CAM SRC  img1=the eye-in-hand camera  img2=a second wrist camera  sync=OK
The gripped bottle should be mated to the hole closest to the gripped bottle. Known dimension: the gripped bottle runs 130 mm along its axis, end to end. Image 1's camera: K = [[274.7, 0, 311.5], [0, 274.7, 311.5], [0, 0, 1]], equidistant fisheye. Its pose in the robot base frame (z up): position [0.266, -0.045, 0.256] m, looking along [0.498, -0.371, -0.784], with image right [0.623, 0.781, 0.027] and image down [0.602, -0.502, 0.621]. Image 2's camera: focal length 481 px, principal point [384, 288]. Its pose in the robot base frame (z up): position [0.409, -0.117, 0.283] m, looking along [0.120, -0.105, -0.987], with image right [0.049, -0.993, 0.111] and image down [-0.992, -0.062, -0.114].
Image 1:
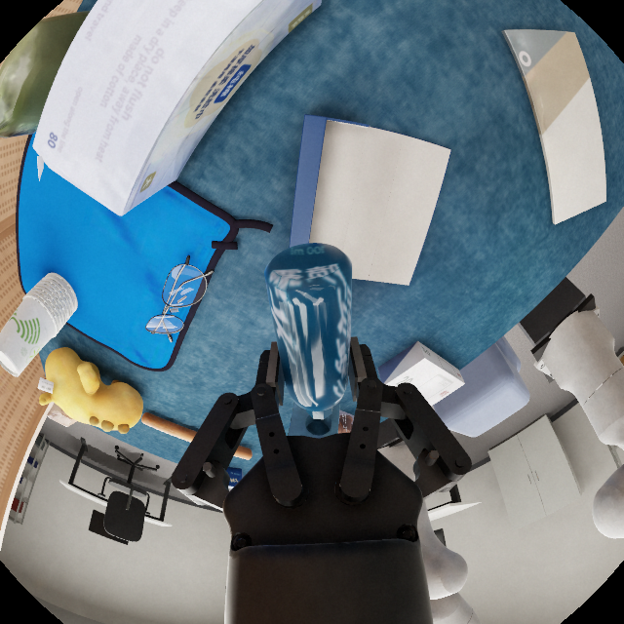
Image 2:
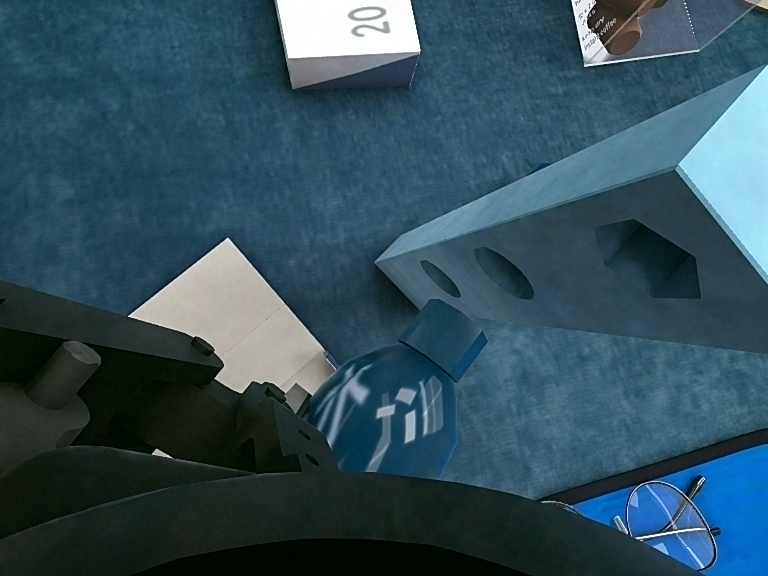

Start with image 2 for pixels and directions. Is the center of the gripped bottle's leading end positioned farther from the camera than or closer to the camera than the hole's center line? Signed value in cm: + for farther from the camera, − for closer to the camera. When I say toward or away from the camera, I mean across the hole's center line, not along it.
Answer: +0.3
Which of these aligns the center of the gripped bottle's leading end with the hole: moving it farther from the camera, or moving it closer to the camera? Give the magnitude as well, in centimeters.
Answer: closer, 0.3 cm
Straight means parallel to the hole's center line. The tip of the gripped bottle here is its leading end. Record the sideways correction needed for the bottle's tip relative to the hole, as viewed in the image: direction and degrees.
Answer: Right, 6°
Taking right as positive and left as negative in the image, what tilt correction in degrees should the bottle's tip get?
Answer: 6°
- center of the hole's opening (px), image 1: [318, 423]
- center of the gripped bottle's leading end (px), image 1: [319, 408]
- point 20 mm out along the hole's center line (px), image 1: [320, 411]
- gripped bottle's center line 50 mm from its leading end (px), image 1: [316, 369]
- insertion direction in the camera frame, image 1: [-0.05, 0.78, 0.62]
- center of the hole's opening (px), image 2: [502, 273]
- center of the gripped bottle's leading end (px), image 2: [458, 319]
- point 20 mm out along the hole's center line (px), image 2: [458, 320]
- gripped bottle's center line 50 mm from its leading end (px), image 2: [356, 456]
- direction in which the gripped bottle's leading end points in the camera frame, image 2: [0.61, -0.77, 0.17]
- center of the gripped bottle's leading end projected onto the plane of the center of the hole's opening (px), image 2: [499, 275]
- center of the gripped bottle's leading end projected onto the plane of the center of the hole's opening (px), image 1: [318, 419]
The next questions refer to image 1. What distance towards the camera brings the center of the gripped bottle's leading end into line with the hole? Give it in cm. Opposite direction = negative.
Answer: +0.3
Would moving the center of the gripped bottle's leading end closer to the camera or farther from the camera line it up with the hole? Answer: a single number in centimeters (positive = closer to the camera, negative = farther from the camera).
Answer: +0.3
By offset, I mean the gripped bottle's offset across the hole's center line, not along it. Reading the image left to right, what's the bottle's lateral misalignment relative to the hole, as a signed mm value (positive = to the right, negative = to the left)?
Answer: -1 mm
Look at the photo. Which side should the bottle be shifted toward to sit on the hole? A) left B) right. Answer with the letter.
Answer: B
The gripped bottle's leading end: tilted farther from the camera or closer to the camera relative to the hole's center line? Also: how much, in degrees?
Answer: farther, 2°
